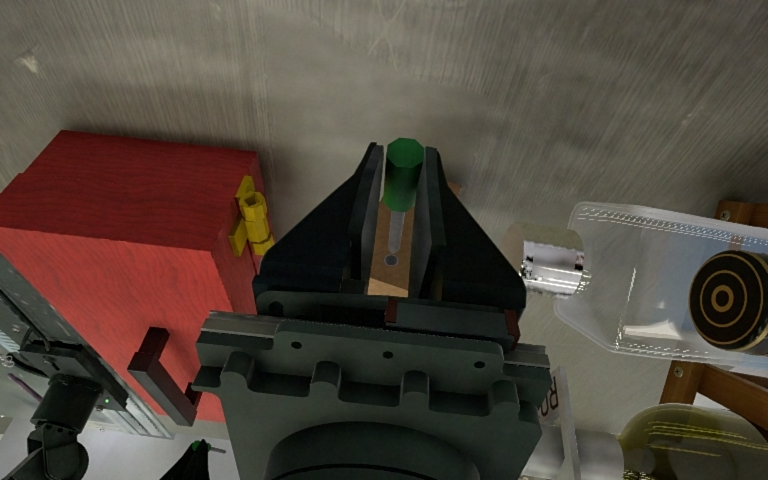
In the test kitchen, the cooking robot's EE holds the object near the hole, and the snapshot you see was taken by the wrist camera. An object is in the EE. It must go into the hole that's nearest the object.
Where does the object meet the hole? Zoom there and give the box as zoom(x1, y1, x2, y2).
zoom(310, 180, 430, 300)
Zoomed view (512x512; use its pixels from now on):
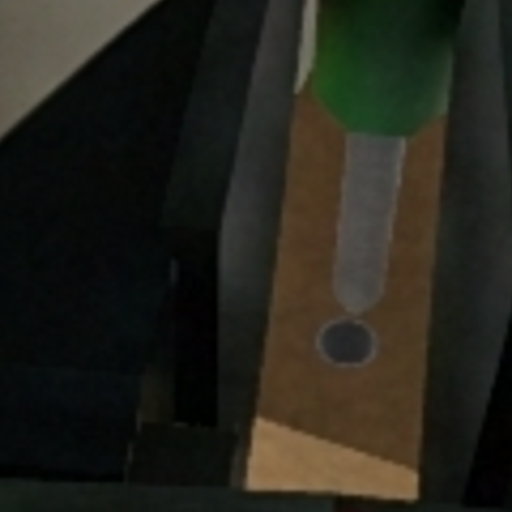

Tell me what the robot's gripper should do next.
Tilt the object's rear end 10.2° away from the viewer, pivoting on its leading end. Move the object 6.6 mm away from the viewer. Then push it straight in.
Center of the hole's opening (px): (347, 342)
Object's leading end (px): (355, 303)
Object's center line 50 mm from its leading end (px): (385, 67)
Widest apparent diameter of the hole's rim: 54 px
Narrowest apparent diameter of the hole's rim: 43 px
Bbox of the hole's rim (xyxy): [320, 320, 374, 364]
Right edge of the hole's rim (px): (374, 345)
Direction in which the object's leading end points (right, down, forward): [-0.04, 0.48, 0.87]
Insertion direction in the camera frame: [-0.06, 0.63, 0.77]
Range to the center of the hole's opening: 25.3 cm
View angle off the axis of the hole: 36.8°
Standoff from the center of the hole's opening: 16.9 mm
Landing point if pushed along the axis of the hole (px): (345, 384)
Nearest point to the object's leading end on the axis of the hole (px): (357, 260)
